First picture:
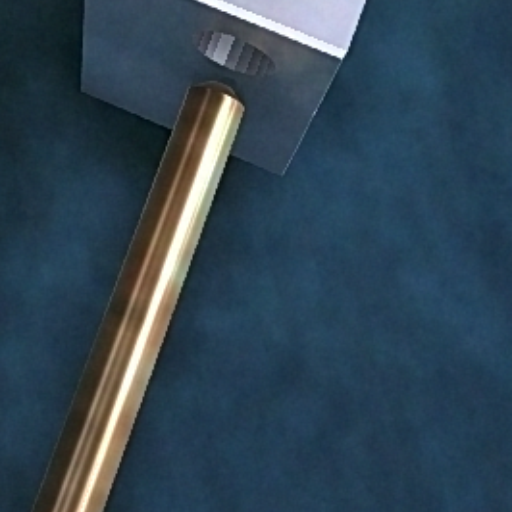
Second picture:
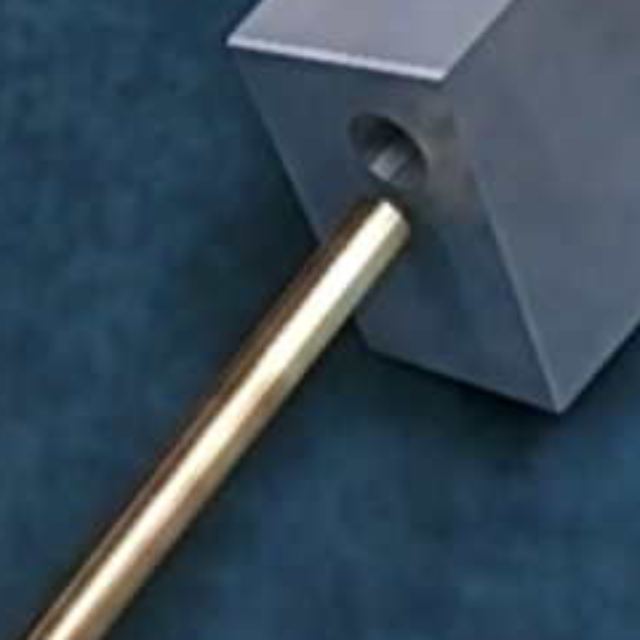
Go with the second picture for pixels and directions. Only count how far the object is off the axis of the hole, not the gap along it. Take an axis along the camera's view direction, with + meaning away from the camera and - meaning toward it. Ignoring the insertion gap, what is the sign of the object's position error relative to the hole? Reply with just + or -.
+
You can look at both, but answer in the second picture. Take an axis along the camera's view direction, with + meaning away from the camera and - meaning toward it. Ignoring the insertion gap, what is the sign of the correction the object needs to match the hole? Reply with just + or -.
-
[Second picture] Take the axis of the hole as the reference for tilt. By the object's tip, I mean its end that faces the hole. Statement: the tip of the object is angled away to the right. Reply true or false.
false
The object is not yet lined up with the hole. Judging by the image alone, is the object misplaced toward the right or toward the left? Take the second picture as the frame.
Toward the right
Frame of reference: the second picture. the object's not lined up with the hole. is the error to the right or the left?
to the right
